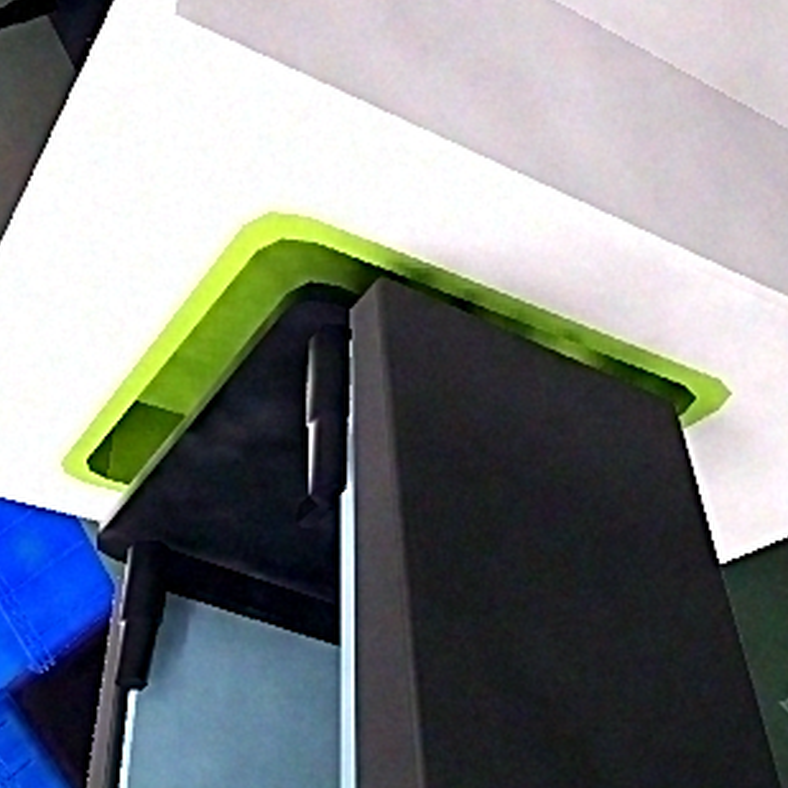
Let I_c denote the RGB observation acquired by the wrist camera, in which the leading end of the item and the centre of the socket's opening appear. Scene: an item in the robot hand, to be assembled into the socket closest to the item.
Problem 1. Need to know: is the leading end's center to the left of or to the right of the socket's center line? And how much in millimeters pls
0 mm

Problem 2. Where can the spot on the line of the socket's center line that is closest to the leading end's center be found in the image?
(364, 489)

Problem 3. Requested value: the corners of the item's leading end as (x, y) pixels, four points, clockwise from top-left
(305, 263), (680, 443), (405, 633), (90, 528)

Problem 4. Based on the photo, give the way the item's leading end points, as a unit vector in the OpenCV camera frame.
[0.03, -0.83, 0.56]

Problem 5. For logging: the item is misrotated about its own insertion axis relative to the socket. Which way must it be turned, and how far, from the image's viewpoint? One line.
counterclockwise 2 degrees

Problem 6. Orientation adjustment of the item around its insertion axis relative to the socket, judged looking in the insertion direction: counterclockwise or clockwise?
counterclockwise

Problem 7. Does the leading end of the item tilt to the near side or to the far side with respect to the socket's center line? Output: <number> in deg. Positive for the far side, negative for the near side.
10

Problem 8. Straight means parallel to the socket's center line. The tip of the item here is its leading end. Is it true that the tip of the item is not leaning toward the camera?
Yes

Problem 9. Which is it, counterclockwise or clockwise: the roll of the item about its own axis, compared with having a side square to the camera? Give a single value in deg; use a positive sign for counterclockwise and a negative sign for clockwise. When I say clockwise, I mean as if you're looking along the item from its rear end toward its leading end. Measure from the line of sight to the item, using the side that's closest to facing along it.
-32

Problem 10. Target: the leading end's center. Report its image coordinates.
(366, 488)

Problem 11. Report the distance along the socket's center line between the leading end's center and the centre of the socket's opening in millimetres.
6 mm

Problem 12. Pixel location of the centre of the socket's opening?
(367, 437)

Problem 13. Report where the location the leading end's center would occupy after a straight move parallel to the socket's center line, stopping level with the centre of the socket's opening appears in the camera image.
(368, 436)

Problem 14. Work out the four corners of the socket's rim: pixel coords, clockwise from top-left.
(276, 226), (713, 396), (420, 562), (76, 471)

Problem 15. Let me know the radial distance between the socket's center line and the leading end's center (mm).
0 mm

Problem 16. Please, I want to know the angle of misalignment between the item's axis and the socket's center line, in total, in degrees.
10 deg
